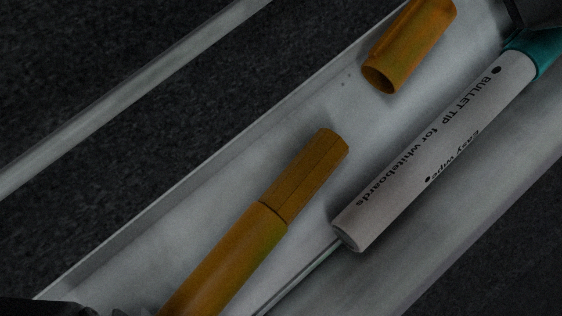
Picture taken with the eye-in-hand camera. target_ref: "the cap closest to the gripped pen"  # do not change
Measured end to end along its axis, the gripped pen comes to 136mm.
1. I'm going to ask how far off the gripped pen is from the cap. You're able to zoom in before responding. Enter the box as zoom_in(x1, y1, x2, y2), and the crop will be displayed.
zoom_in(200, 0, 430, 230)
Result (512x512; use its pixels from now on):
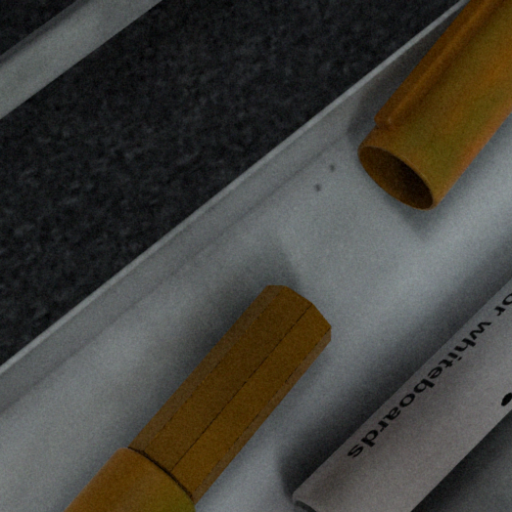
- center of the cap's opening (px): (395, 178)
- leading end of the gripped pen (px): (299, 313)
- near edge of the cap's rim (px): (406, 164)
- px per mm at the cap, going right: 6.1
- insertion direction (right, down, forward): [0.64, -0.75, 0.14]
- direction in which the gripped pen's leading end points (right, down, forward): [0.63, -0.72, 0.29]
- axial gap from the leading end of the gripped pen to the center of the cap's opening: 27.1 mm
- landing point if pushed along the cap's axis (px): (400, 191)
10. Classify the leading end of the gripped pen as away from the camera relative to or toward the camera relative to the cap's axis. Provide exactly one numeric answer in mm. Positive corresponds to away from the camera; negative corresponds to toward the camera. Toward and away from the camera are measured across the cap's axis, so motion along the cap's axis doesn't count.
3.3
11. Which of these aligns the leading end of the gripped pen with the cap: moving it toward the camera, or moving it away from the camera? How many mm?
3.3 mm toward
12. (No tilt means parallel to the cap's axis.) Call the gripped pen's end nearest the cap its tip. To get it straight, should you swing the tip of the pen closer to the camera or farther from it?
closer
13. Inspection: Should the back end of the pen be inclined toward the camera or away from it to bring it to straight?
The back end should be inclined 9° away from the camera.
